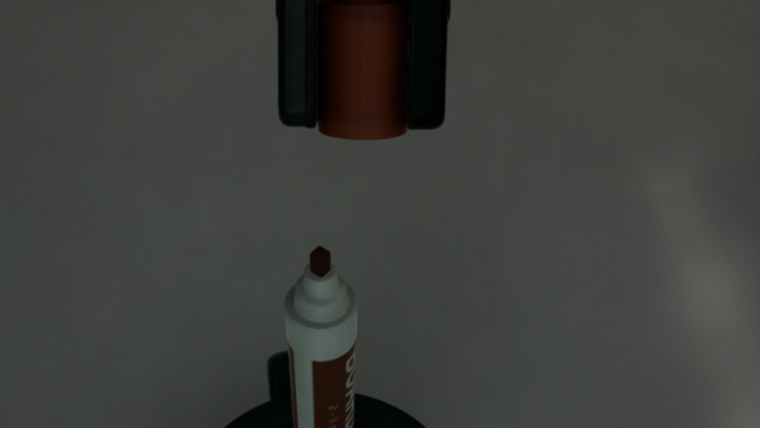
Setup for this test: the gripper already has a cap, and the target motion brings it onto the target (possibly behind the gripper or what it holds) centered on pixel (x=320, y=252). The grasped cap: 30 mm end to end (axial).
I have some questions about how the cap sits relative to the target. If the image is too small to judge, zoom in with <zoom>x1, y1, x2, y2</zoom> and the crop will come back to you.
<zoom>150, 0, 570, 420</zoom>
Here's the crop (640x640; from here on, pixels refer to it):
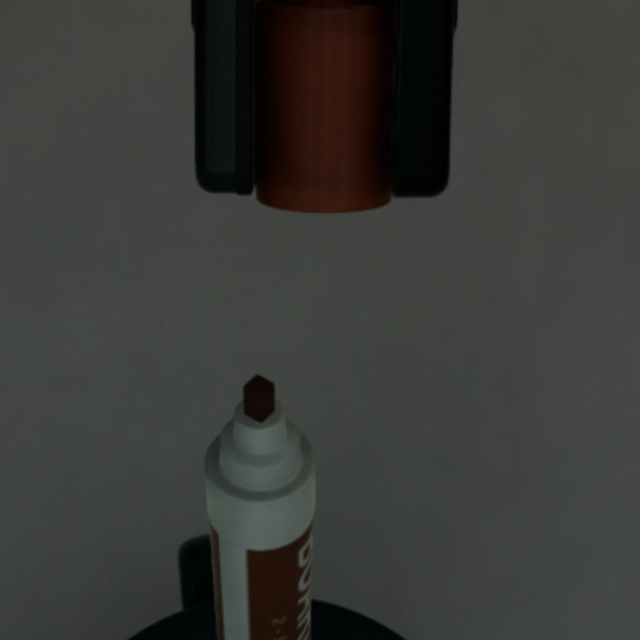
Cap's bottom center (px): [323, 199]
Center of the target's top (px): [258, 384]
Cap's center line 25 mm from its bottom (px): [325, 7]
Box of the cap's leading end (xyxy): [256, 186, 392, 214]
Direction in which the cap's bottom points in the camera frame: [-0.01, 0.96, 0.29]
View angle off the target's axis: 45°

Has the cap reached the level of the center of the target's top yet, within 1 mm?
No
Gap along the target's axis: 34.8 mm
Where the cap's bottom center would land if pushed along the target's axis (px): [319, 383]

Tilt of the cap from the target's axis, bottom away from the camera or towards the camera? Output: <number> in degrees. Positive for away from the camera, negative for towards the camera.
-26

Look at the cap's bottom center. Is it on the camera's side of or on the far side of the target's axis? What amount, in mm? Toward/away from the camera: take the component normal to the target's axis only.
Far side, 0.2 mm
